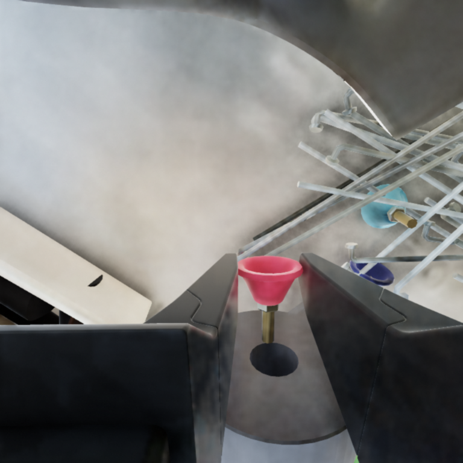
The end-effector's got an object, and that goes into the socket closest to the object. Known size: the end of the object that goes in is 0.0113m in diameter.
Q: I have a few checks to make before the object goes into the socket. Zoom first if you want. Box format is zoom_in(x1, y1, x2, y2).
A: zoom_in(140, 250, 320, 430)
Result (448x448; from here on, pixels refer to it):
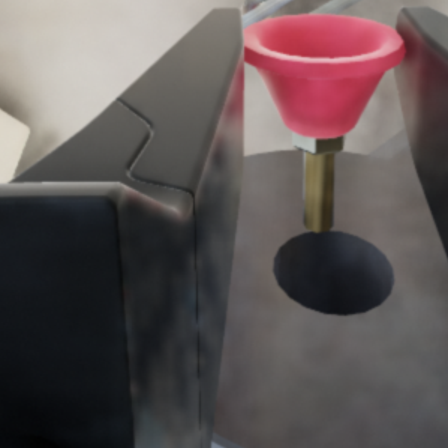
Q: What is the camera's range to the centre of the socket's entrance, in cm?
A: 12.1 cm
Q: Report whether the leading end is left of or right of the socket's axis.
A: Left
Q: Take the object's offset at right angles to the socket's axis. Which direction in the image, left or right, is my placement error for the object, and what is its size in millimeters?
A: Left, 2.5 mm
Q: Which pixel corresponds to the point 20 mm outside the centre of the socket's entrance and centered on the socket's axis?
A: (341, 147)
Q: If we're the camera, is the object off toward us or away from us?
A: away from us
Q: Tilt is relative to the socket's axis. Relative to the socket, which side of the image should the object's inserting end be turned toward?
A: Left
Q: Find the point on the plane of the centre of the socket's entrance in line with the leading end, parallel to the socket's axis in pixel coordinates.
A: (316, 252)
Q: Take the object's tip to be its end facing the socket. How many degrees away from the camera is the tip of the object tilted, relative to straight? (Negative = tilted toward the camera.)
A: -6.8°
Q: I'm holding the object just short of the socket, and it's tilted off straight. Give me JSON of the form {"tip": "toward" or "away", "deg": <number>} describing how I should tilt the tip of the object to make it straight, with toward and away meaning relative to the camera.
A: {"tip": "away", "deg": 6.8}
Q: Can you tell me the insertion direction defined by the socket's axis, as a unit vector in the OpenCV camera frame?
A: [-0.01, 0.95, 0.32]
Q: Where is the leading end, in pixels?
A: (318, 224)
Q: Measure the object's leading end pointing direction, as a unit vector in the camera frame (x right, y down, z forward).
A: [0.01, 0.98, 0.20]
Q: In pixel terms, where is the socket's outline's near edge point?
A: (330, 314)
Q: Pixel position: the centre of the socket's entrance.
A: (333, 269)
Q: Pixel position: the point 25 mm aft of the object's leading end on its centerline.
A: (320, 58)
